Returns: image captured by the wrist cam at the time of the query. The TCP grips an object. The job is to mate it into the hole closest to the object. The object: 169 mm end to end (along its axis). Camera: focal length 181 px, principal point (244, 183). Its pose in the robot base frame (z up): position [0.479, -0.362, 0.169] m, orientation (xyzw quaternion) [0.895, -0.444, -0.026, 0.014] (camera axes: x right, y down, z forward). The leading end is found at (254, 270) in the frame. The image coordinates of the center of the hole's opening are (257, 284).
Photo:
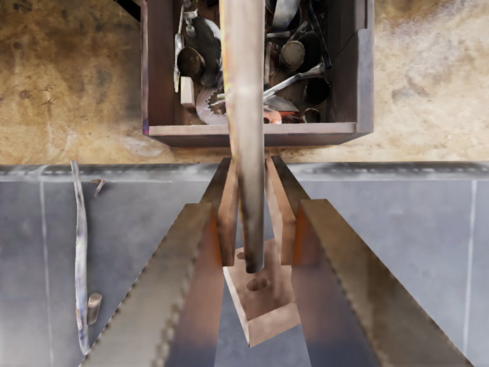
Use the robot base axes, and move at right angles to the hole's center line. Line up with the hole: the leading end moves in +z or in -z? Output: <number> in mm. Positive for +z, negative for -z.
0.1

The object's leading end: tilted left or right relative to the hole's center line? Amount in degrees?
0°

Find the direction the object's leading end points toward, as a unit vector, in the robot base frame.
[-0.73, -0.60, -0.34]

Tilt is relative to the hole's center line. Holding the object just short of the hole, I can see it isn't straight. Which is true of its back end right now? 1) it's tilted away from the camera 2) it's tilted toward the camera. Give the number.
2

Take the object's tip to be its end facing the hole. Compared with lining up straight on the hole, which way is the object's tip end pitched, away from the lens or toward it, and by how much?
Away from the lens, 4°

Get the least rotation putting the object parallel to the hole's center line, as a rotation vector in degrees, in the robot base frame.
[-3, 3, 0]

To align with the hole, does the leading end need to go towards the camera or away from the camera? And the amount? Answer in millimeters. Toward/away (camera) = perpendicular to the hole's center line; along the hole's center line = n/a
towards, 0.1 mm

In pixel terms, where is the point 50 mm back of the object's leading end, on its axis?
(252, 191)

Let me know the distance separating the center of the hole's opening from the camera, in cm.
12.2 cm

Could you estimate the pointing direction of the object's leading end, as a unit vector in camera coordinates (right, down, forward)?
[0.05, 0.92, 0.39]

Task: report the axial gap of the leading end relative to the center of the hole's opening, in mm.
10.2 mm

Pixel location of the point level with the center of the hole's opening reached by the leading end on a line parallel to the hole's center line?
(255, 283)

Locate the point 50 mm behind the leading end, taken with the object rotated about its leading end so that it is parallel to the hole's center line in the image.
(251, 188)
